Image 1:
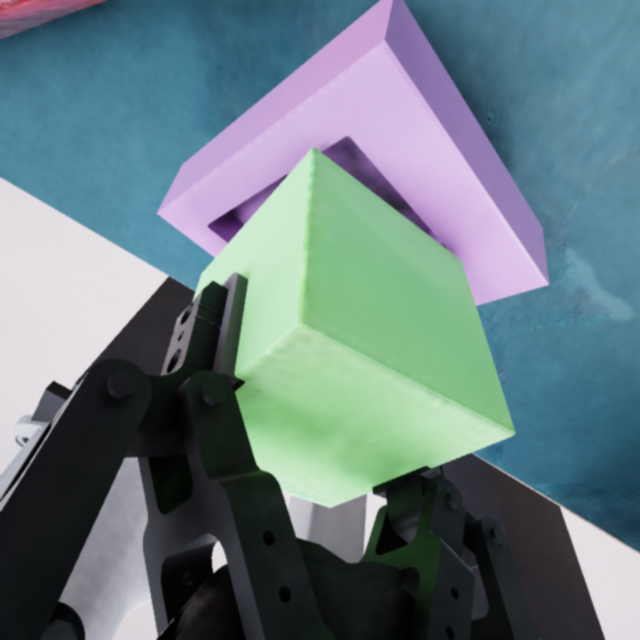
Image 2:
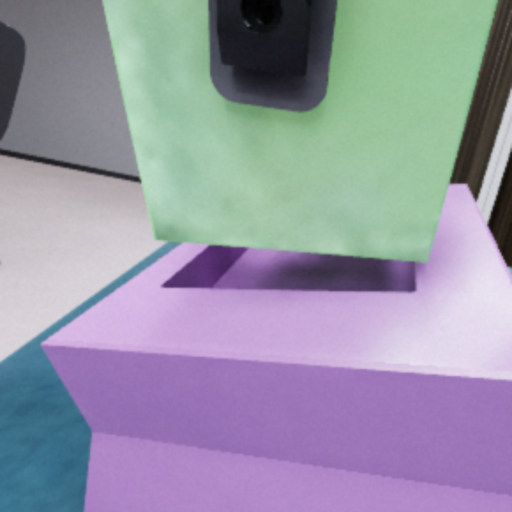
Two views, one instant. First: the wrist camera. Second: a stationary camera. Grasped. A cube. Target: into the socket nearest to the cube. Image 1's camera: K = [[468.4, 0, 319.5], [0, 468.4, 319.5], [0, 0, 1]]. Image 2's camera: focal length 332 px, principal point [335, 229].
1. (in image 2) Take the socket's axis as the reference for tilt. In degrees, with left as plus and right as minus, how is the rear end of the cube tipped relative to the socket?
-11°

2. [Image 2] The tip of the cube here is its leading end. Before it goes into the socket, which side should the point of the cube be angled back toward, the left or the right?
It should be angled back toward the right.

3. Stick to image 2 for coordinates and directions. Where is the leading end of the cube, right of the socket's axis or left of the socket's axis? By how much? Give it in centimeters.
0.02 cm left

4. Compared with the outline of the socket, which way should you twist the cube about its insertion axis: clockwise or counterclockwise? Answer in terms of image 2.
Twist it clockwise.

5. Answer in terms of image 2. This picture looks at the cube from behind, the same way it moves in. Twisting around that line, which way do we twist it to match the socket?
Clockwise.

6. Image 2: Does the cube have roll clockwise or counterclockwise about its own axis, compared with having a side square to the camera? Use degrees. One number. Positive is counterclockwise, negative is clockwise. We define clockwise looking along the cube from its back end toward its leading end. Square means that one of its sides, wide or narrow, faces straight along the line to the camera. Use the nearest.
-6

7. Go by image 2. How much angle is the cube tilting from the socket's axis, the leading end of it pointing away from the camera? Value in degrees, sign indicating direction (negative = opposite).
3

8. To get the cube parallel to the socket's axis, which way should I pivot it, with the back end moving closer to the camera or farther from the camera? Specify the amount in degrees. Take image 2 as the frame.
3° farther
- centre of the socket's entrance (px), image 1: [333, 247]
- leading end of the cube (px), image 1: [327, 267]
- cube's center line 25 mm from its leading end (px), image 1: [325, 316]
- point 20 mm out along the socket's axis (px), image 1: [324, 288]
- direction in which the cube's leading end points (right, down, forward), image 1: [0.04, -0.74, 0.67]
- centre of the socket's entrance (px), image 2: [310, 233]
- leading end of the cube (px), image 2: [304, 205]
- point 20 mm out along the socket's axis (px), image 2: [300, 177]
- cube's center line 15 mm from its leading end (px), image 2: [306, 162]
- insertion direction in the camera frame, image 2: [0.12, 0.91, 0.39]
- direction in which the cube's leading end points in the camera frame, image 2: [-0.07, 0.91, 0.41]
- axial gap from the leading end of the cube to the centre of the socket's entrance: 1.01 cm
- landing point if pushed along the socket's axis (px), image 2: [309, 232]
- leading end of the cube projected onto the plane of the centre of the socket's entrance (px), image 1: [332, 247]
